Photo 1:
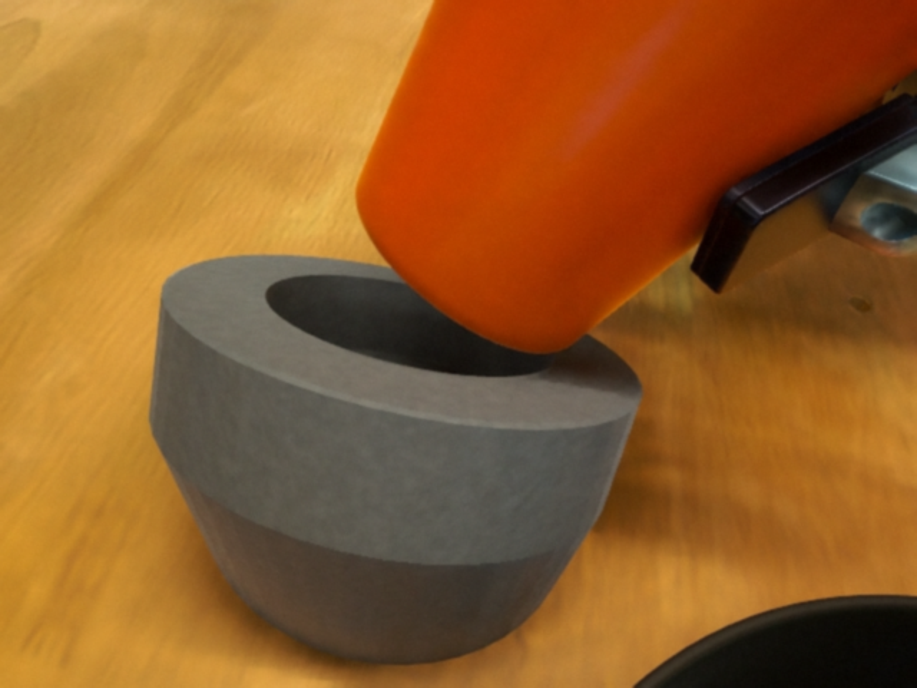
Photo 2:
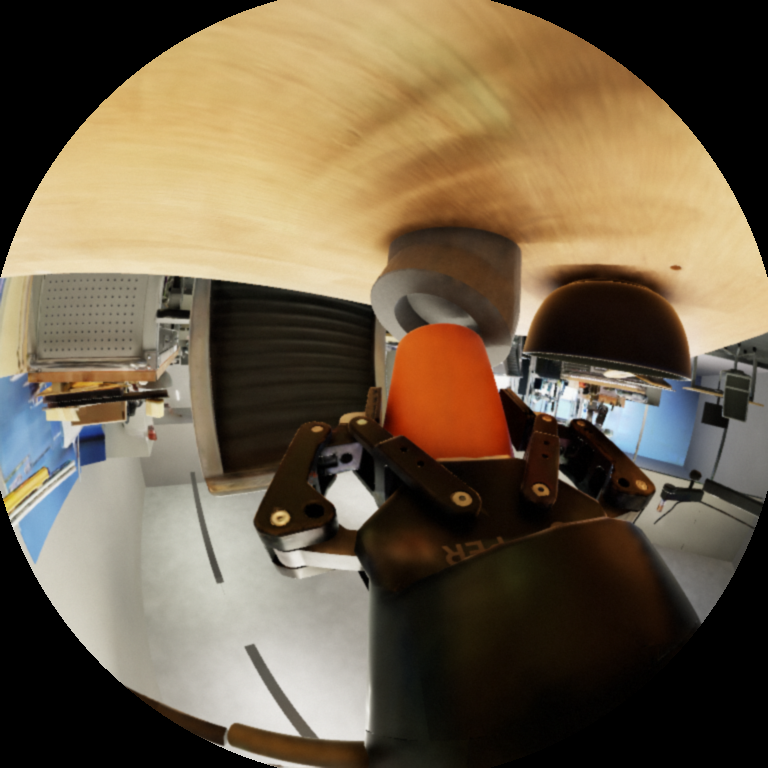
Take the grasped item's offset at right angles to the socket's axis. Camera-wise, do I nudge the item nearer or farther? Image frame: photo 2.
farther

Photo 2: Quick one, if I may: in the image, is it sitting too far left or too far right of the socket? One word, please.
right

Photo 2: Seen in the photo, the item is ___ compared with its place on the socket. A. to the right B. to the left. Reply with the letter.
A

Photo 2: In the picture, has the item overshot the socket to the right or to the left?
It has overshot to the right.

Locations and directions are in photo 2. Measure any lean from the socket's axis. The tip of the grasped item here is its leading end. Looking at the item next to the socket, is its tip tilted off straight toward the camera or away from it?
Its tip is tilted off away from the camera.

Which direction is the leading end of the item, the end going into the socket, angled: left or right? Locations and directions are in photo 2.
left

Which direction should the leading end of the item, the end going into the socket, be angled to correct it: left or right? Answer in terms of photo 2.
right
